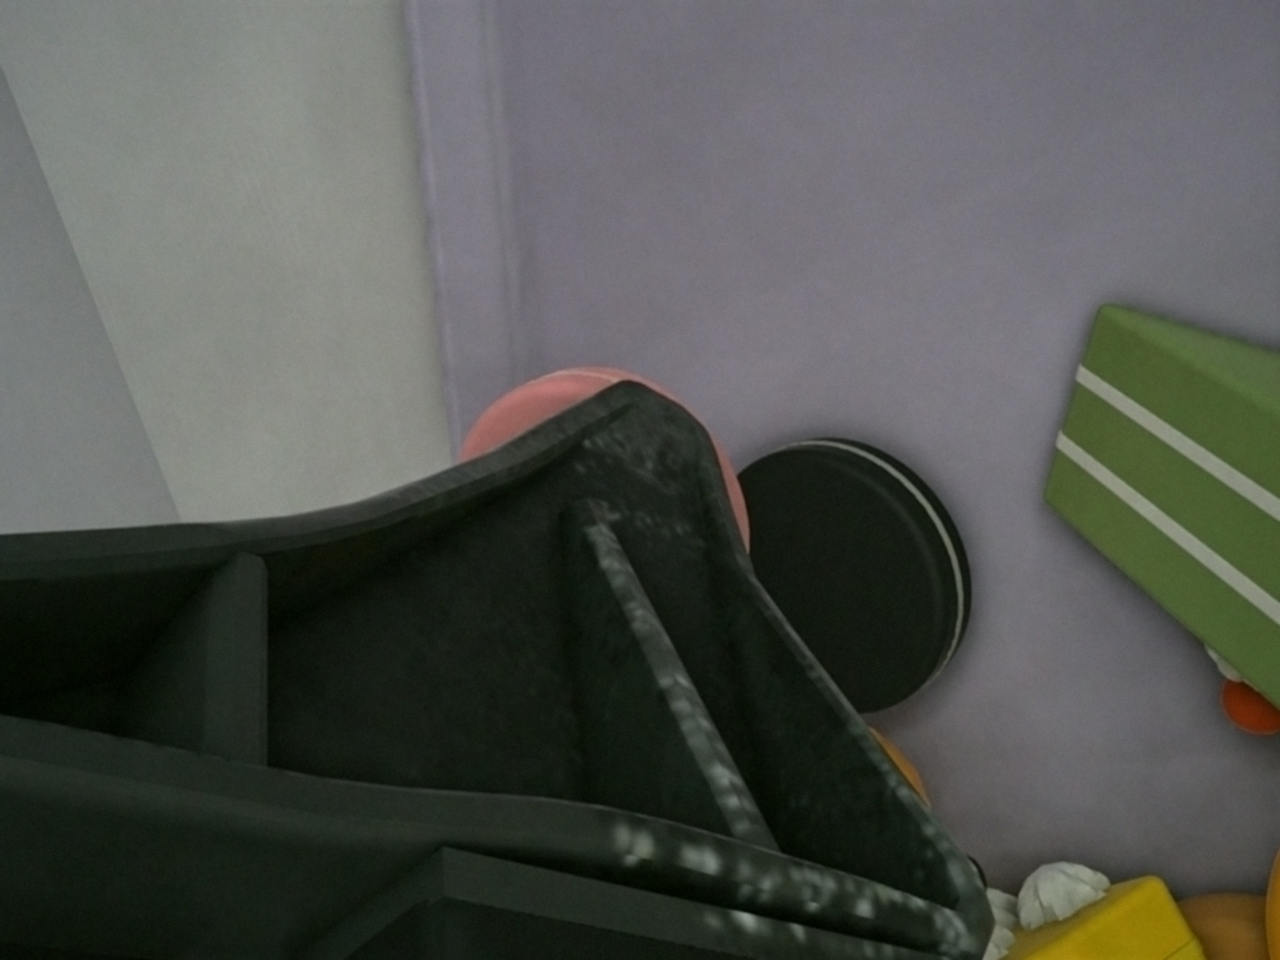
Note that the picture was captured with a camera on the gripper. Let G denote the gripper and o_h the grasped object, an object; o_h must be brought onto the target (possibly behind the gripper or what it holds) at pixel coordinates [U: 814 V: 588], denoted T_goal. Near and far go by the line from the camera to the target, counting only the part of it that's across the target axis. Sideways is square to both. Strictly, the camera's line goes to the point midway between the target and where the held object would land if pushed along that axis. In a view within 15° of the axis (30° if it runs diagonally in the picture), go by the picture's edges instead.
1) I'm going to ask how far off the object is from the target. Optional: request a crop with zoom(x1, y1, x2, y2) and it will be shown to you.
zoom(360, 0, 1150, 790)
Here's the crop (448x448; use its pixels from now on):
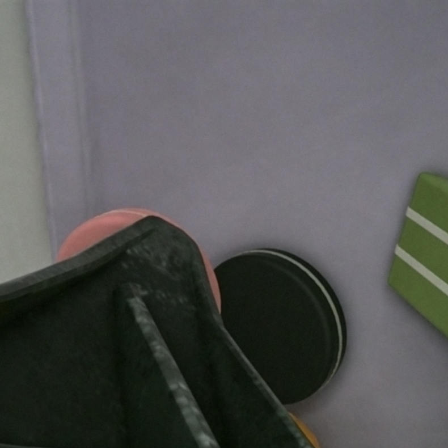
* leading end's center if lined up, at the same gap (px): (183, 379)
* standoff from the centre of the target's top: 36 mm
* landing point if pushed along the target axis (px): (224, 255)
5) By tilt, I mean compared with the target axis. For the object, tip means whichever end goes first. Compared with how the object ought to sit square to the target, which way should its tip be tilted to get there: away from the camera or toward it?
Toward it
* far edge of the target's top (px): (205, 357)
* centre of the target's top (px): (257, 333)
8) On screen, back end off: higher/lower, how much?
Lower, 6°
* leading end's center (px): (145, 290)
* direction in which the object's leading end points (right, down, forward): [0.50, -0.31, 0.81]
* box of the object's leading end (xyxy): [76, 206, 222, 368]
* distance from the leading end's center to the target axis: 25 mm
